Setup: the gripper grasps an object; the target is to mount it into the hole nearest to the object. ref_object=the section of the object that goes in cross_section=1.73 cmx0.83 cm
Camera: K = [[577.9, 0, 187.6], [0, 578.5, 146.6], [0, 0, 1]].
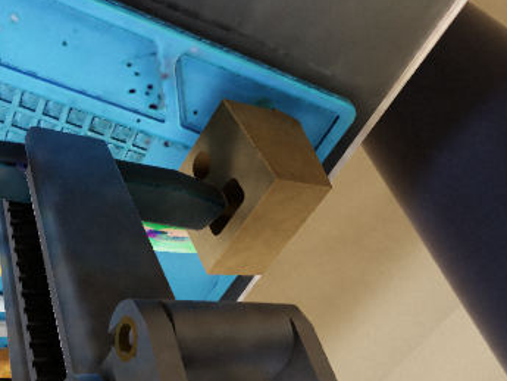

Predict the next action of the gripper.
Tilt the object's back end 2.8° toward the bottom of the picture and 2.0° to the near side, pivoting on its leading end. Turn it 2.4° counterclockwise, as seen from its back end. Move the object 0.0019 m to the near side. Then slide it straight in.
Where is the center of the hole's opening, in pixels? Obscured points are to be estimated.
(224, 206)
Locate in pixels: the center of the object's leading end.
(218, 207)
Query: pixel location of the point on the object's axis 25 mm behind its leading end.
(149, 195)
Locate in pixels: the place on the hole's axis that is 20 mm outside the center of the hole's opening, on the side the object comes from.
(170, 201)
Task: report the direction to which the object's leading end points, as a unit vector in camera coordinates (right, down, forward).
[0.83, 0.19, 0.53]
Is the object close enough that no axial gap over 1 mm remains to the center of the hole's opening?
yes
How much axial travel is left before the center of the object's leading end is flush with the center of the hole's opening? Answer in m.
0.0008 m
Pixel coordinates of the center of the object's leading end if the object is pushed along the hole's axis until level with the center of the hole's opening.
(220, 207)
